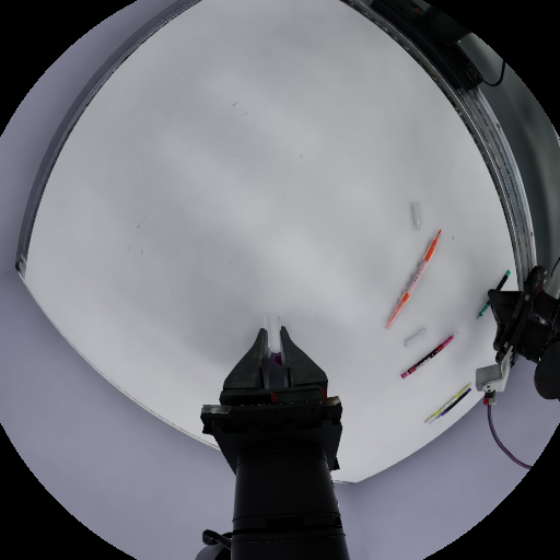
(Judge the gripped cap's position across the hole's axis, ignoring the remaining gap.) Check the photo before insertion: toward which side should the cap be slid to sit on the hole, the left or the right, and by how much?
The right, 7.3 mm
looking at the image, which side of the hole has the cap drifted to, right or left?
left
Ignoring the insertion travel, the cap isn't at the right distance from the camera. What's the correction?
Bring it closer to the camera.
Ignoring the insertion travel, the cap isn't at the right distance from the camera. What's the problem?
It's too far from the camera.
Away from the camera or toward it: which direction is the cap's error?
Away from the camera.
